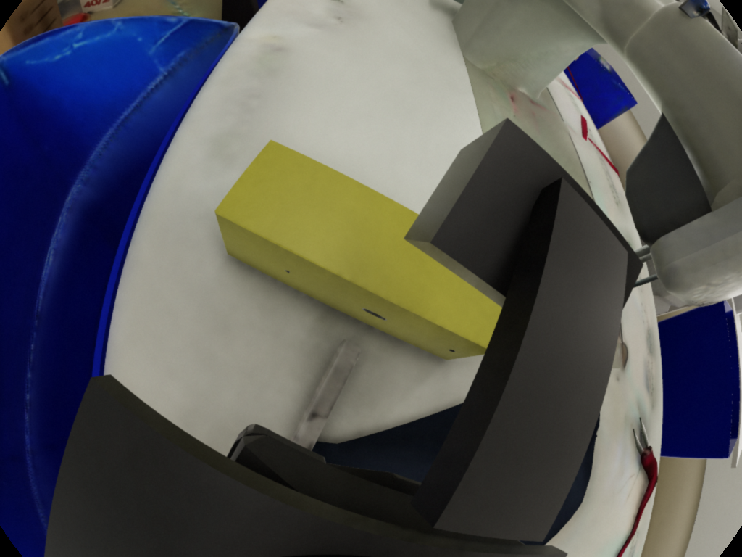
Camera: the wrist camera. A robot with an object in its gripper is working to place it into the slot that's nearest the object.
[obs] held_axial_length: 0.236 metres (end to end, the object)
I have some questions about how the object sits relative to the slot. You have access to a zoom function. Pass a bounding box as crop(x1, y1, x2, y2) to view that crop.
crop(270, 300, 430, 460)
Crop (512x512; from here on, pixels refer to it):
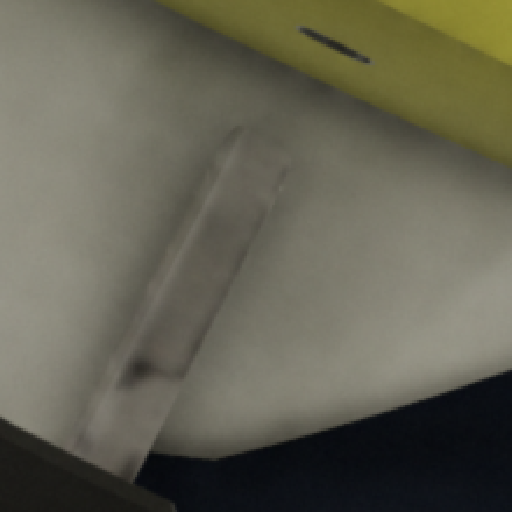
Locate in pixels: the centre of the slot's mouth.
(334, 45)
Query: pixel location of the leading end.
(264, 141)
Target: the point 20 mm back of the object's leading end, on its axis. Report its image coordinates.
(207, 252)
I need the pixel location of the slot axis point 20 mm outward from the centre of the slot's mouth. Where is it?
(288, 159)
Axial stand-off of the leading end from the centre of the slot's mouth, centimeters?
1.82 cm
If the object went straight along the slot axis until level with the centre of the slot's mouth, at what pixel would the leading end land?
(306, 39)
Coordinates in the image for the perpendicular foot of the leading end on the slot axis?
(293, 148)
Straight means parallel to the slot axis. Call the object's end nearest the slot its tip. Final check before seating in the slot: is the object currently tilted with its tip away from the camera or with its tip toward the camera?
It is tilted with its tip 5° away from the camera.
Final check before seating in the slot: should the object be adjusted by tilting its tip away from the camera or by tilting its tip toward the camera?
It should be adjusted by tilting its tip 5° toward the camera.
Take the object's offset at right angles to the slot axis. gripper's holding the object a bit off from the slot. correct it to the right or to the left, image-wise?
to the right
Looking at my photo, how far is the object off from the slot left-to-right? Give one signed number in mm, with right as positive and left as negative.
-4.6 mm
